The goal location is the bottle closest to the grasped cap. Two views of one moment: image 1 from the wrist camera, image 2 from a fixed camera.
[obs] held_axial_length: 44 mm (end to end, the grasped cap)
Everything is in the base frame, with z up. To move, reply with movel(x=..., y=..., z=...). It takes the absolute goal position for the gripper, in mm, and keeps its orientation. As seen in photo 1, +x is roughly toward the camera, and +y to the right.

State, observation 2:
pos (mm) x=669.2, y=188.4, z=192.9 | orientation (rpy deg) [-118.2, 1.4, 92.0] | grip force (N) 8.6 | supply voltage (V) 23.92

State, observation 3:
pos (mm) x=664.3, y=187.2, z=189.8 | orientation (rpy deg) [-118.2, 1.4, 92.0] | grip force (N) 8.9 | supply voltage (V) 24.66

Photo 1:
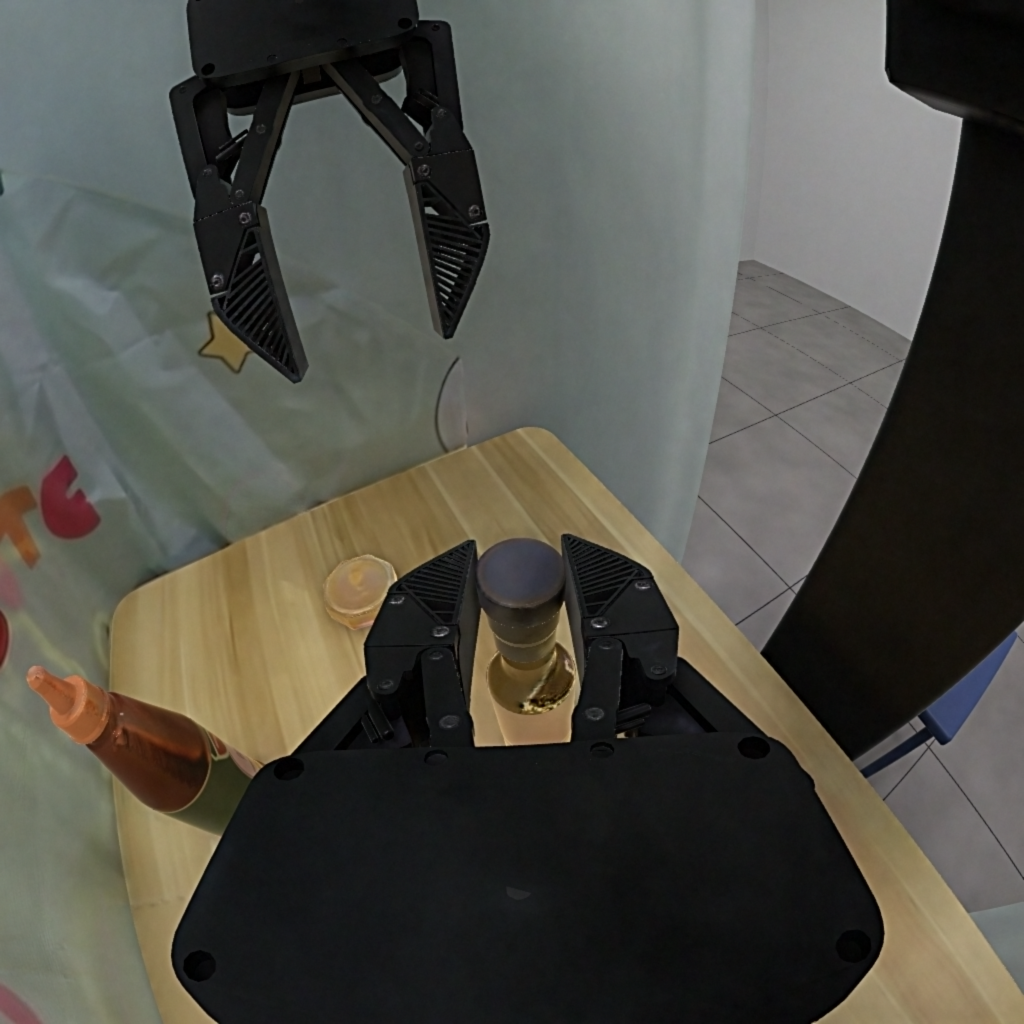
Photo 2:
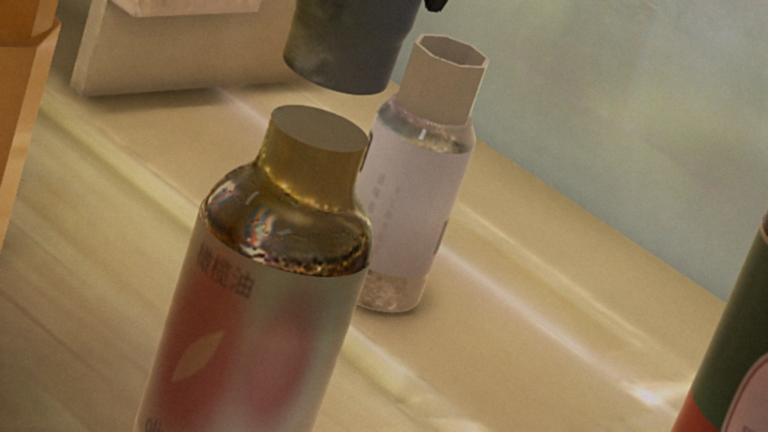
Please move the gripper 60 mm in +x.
movel(x=724.3, y=187.2, z=189.8)
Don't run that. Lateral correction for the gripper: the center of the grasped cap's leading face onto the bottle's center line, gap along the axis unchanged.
movel(x=661.3, y=187.5, z=189.8)
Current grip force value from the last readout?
8.9 N
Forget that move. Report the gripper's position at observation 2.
x=669.2, y=188.4, z=192.9
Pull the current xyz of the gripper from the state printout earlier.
x=664.3, y=187.2, z=189.8
